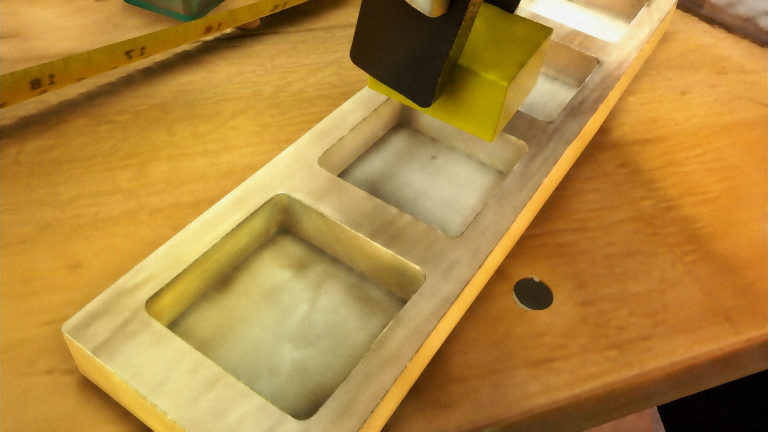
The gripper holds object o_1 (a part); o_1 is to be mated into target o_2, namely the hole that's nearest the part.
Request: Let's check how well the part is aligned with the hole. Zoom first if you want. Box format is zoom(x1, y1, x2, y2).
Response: zoom(290, 0, 660, 370)
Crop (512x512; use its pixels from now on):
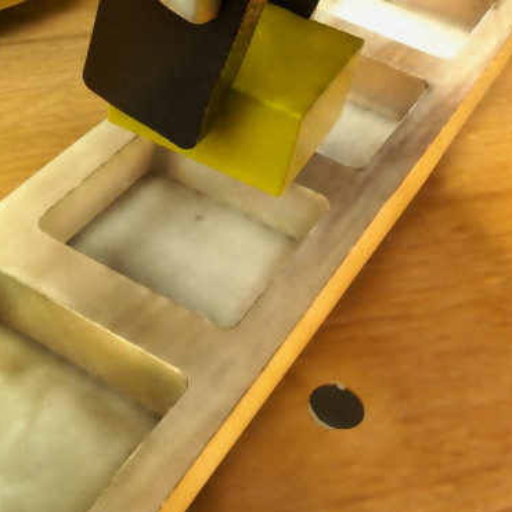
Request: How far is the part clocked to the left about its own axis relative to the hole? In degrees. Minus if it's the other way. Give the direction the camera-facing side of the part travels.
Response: -3
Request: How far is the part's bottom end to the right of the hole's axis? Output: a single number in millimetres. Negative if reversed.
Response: 3.3
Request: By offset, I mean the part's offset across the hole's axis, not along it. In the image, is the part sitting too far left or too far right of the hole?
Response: Right
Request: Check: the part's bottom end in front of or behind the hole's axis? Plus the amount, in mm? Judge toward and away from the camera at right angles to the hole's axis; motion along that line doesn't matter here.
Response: 13.5 mm behind
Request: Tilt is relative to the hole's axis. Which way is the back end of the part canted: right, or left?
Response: It's canted right.
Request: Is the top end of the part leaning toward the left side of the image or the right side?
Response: Right side
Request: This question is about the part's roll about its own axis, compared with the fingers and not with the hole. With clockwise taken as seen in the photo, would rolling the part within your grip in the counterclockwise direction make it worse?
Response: Yes
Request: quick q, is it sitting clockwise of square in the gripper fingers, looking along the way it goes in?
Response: no
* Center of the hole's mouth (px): [188, 213]
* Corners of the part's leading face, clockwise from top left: [105, 122], [182, 52], [340, 118], [279, 200]
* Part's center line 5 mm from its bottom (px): [232, 95]
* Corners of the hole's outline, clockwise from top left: [29, 225], [155, 118], [335, 202], [230, 333]
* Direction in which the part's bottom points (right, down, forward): [-0.12, 0.67, 0.73]
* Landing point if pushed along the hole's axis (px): [216, 169]
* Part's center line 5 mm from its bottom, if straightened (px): [232, 95]
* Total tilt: 2°
